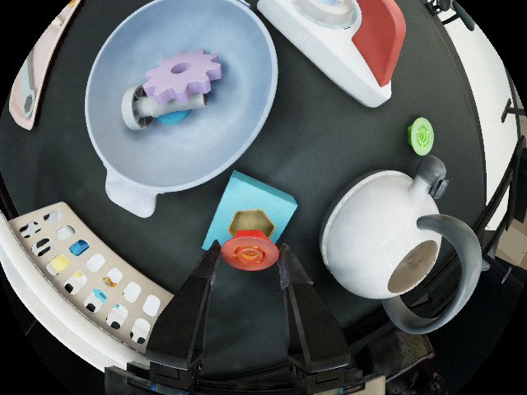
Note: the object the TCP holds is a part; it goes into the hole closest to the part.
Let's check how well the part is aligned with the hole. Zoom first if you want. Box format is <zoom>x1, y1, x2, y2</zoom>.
<zoom>180, 180, 280, 280</zoom>
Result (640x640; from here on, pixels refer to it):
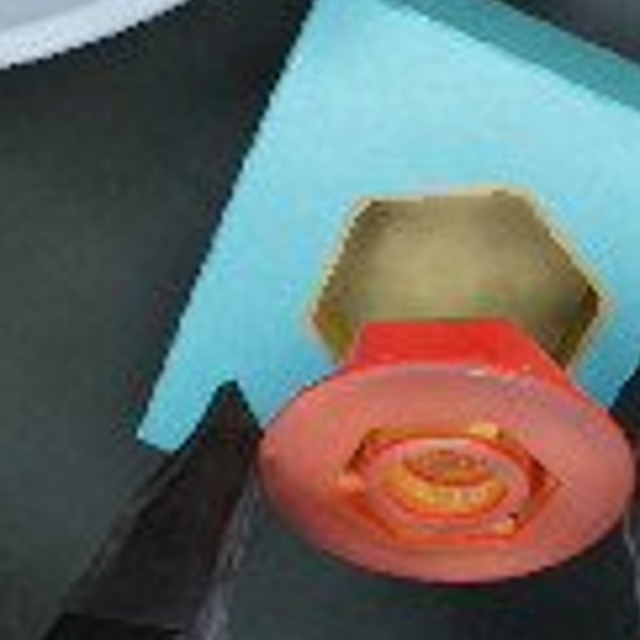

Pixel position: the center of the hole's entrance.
(455, 312)

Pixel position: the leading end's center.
(449, 394)

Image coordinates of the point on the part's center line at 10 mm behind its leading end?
(446, 471)

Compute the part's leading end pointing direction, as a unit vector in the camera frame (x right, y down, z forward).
[-0.01, -0.60, 0.80]

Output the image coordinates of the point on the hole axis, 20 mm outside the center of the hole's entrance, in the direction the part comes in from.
(452, 408)

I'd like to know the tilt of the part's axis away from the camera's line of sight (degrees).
50.3

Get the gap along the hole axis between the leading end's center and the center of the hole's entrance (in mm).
17.4

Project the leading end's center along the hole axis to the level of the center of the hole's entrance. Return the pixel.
(452, 312)

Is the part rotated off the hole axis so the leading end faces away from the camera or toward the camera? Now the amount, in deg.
16.9° toward
